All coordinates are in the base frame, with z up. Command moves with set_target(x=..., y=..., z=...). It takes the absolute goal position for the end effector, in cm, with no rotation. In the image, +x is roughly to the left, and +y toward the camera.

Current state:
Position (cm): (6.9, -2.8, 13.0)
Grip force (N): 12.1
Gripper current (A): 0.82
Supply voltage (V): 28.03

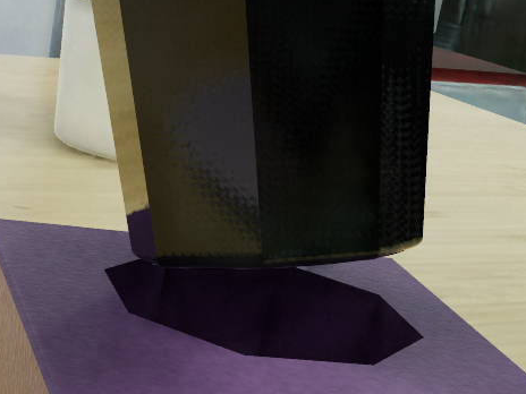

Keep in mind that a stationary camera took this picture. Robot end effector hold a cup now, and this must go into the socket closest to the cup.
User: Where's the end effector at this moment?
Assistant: (6.9, -2.8, 13.0)
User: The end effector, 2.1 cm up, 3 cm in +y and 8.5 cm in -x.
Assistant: set_target(x=-1.6, y=0.2, z=15.1)
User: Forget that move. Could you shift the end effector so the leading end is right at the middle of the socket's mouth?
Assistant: set_target(x=7.0, y=-2.8, z=12.0)
